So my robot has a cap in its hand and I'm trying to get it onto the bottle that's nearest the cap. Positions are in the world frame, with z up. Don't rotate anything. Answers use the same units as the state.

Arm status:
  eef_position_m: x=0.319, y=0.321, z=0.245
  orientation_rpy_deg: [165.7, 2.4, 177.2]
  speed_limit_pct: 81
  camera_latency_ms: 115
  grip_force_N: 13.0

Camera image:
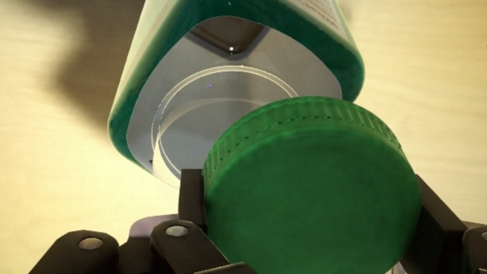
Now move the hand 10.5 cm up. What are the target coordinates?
x=0.319, y=0.321, z=0.350

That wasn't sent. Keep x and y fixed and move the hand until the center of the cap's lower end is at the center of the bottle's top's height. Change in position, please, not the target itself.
x=0.000, y=0.000, z=-0.034
